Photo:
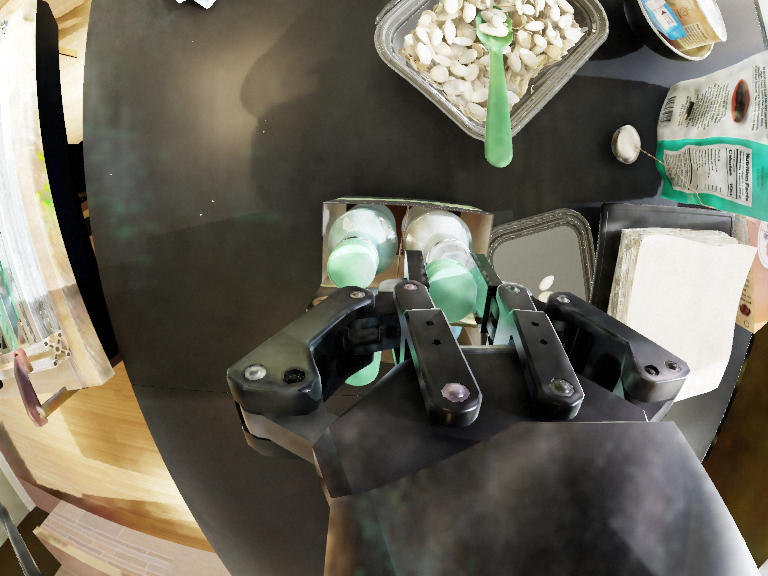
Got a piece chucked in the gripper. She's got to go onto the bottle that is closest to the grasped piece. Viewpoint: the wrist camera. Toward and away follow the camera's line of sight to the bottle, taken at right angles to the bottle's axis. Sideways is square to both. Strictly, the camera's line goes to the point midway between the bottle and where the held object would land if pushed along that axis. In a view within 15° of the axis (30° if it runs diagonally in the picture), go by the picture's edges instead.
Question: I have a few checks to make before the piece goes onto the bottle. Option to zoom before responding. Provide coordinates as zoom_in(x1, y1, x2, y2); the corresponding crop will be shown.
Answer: zoom_in(380, 210, 490, 320)
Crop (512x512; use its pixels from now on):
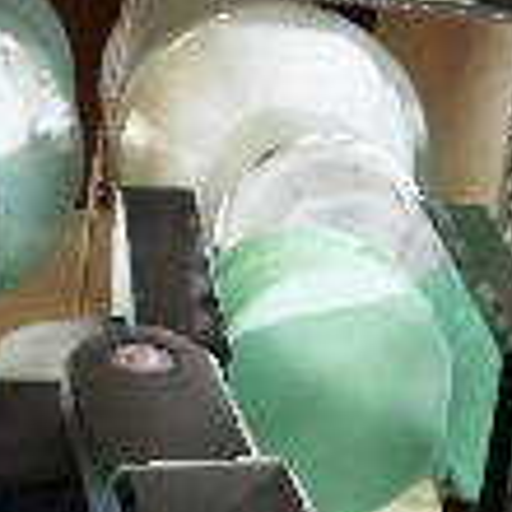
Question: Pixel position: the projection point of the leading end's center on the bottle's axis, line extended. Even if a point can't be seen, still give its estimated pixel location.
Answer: (373, 321)
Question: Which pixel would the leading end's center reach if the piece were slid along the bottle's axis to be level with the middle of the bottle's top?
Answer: (276, 302)
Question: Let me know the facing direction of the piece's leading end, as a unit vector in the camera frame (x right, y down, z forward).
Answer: [0.00, -0.28, 0.96]
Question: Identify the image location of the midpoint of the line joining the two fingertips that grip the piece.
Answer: (293, 285)
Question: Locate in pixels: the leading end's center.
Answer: (295, 345)
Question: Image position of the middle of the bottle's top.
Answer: (347, 280)
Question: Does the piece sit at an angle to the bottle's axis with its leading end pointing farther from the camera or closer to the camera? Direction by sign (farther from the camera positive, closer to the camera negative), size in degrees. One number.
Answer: 0.7
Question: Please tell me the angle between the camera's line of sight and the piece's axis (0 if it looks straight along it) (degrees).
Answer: 17.9°
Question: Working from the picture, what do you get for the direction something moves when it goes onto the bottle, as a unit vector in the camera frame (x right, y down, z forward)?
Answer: [0.02, -0.30, 0.95]
